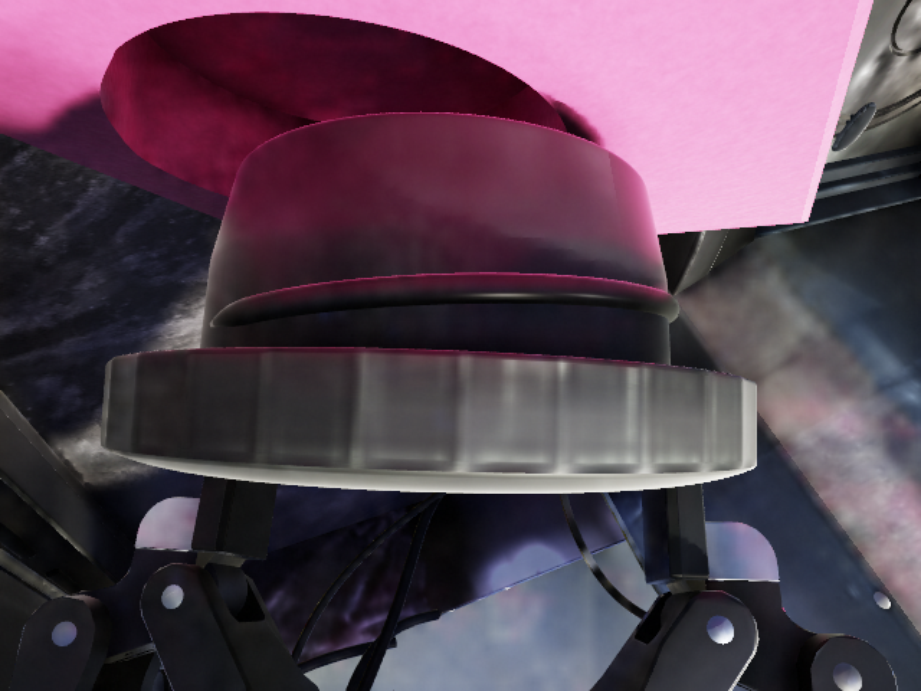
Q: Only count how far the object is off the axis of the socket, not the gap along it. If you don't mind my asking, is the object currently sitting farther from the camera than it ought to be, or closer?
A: closer

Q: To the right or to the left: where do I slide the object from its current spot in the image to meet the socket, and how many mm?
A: To the left, 17 mm
